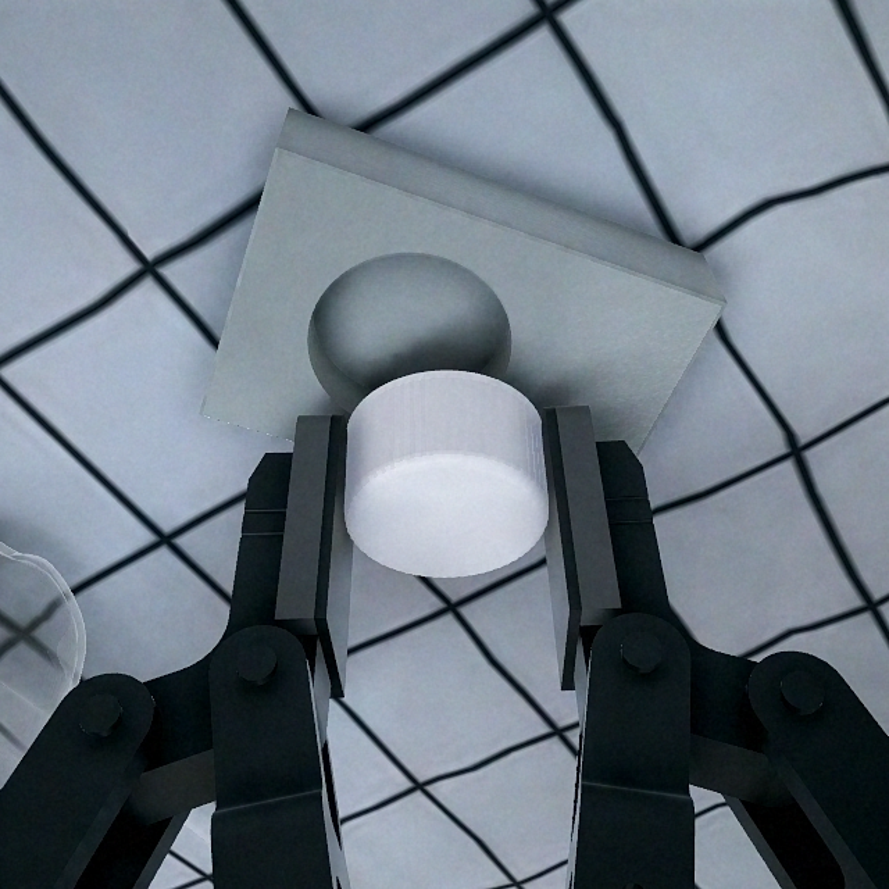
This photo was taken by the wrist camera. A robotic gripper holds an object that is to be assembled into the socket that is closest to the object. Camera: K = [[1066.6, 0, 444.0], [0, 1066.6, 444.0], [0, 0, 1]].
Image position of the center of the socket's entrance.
(409, 346)
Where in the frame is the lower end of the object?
(444, 438)
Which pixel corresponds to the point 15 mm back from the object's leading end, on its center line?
(446, 514)
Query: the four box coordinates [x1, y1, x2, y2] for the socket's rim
[307, 253, 511, 430]
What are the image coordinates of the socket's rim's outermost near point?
(408, 252)
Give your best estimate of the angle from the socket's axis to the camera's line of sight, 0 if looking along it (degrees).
30°
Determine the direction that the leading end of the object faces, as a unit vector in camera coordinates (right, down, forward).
[-0.02, -0.76, 0.65]
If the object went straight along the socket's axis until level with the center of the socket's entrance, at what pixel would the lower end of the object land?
(444, 413)
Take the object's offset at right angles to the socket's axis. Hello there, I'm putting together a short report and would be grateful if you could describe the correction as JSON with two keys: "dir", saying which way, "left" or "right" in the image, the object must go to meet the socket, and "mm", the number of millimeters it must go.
{"dir": "left", "mm": 5}
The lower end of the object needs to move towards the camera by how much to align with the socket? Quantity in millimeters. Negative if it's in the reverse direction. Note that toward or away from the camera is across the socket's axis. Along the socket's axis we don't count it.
13
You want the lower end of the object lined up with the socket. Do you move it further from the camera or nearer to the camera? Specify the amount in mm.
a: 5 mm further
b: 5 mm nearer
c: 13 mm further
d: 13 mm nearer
d
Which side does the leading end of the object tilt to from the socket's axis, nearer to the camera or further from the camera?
nearer
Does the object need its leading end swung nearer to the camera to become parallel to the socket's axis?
no
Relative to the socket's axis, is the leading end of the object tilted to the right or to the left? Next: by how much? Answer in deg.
0°
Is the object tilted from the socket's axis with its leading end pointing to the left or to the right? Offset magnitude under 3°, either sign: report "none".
none
